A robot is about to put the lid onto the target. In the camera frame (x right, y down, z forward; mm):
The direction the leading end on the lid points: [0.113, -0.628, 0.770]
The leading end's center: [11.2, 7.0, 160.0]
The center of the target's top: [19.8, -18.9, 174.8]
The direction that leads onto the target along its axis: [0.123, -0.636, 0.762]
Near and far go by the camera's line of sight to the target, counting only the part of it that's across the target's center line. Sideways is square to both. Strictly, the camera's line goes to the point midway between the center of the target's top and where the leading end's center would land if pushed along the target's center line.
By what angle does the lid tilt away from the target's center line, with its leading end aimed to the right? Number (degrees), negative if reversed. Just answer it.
-0.6
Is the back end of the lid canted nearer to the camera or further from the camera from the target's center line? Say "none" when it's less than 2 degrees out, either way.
none
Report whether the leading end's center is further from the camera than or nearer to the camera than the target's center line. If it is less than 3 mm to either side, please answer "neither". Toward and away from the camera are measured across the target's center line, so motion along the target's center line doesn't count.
Further
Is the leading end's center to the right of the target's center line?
No
